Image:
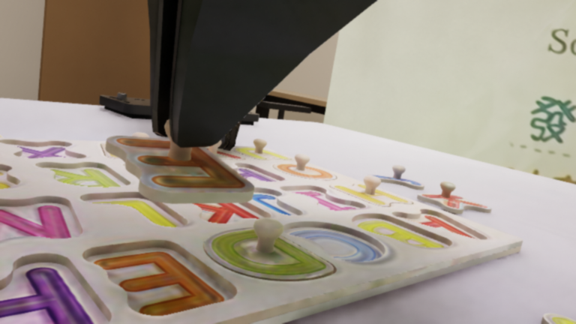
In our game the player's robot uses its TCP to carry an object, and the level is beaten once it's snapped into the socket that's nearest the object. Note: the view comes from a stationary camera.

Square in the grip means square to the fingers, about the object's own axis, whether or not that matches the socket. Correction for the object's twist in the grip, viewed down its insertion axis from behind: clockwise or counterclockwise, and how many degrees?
Counterclockwise 2°
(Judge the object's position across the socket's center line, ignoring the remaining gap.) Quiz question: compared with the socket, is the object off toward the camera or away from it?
Toward it
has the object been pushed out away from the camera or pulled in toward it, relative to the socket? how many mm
pulled in toward the camera, 1.5 mm
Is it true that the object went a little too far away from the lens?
No
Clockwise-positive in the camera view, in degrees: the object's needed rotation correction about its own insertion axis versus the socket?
-8°
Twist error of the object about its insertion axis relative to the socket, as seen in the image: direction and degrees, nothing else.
clockwise 8°
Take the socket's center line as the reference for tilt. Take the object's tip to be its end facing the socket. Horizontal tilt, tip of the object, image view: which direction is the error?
Left
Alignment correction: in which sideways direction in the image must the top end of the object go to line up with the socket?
Left
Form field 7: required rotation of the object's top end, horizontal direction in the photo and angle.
Left, 3°
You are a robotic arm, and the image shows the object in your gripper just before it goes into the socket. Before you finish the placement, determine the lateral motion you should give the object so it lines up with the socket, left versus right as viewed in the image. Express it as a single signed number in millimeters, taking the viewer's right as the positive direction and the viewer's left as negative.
-1.3 mm
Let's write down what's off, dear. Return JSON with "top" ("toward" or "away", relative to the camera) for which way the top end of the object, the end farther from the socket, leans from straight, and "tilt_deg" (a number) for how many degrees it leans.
{"top": "toward", "tilt_deg": 5}
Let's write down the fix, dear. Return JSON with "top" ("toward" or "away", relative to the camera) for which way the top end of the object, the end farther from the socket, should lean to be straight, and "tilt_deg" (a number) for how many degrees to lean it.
{"top": "away", "tilt_deg": 5}
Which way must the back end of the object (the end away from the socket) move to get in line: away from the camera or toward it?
Away from the camera
